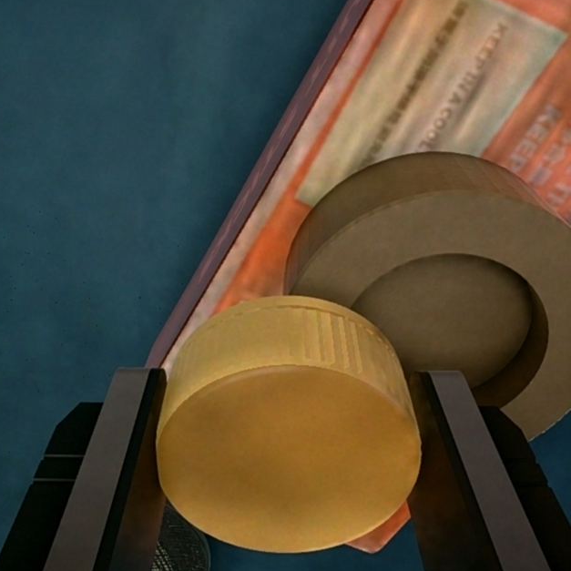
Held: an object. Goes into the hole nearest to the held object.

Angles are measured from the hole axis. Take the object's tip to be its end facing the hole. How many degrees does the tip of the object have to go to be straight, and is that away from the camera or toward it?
3°, away from the camera

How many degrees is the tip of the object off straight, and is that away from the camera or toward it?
3°, toward the camera

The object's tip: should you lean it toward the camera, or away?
away

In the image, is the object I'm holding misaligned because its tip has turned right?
No

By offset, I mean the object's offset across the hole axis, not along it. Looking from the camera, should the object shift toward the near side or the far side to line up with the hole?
Far side

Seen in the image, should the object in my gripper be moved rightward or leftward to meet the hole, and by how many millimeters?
Rightward, 29.6 mm

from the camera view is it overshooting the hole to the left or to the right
to the left
